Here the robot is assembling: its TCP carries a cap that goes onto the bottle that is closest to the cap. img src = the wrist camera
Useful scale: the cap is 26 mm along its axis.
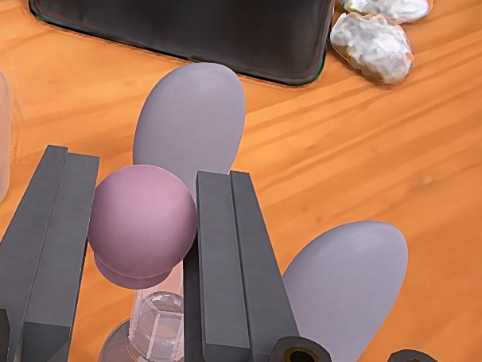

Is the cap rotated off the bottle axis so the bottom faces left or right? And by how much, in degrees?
left, 0.5°
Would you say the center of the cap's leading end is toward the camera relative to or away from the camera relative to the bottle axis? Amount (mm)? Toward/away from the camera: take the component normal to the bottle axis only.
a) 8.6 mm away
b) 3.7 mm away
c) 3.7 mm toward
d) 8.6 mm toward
c
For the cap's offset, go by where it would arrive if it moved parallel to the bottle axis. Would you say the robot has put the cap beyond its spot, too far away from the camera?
No
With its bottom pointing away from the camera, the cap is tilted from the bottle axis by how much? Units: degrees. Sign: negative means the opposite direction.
0.5
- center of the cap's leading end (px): (134, 255)
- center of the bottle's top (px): (172, 286)
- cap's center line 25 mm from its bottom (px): (148, 185)
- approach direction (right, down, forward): [-0.17, 0.75, 0.64]
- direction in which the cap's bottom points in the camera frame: [-0.17, 0.74, 0.65]
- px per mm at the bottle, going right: 4.0
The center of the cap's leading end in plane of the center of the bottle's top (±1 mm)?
no
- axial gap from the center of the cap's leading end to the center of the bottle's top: 13.6 mm
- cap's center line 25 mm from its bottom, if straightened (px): (147, 184)
